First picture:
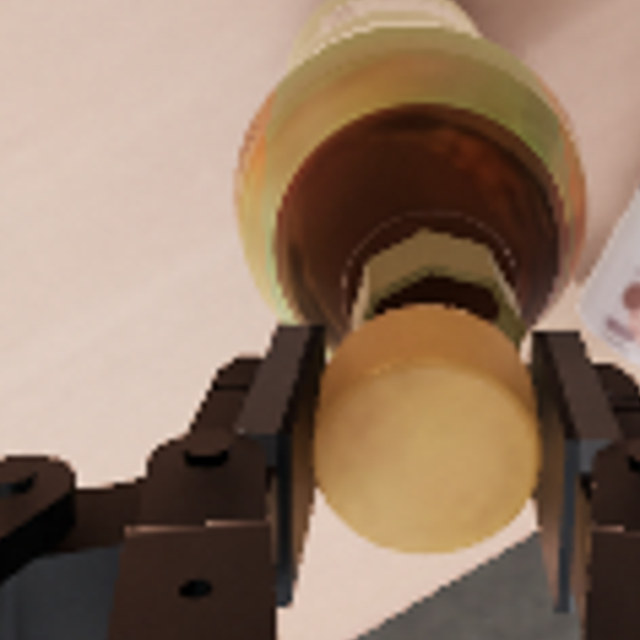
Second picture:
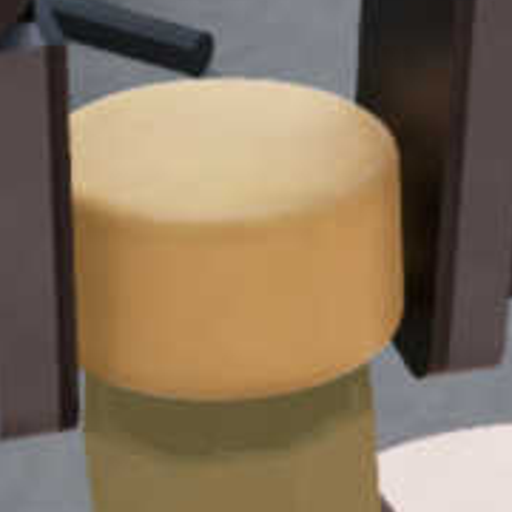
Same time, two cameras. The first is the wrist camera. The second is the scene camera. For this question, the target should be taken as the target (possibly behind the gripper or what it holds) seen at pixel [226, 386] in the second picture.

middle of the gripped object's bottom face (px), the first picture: (426, 398)
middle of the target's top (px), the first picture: (440, 344)
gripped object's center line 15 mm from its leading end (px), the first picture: (426, 458)
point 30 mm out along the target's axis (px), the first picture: (460, 463)
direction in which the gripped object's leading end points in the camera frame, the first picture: [-0.02, -0.30, 0.95]
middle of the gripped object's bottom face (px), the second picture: (221, 317)
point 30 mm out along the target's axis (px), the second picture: (194, 56)
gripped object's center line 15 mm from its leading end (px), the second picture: (217, 157)
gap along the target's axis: 2 mm
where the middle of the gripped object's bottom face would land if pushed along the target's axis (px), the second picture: (223, 340)
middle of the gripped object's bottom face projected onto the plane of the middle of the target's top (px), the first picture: (425, 390)
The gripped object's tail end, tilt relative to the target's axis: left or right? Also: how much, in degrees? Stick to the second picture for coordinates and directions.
right, 4 degrees
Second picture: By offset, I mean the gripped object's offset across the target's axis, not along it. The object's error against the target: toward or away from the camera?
Away
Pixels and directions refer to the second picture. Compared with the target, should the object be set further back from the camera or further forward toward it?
Further forward
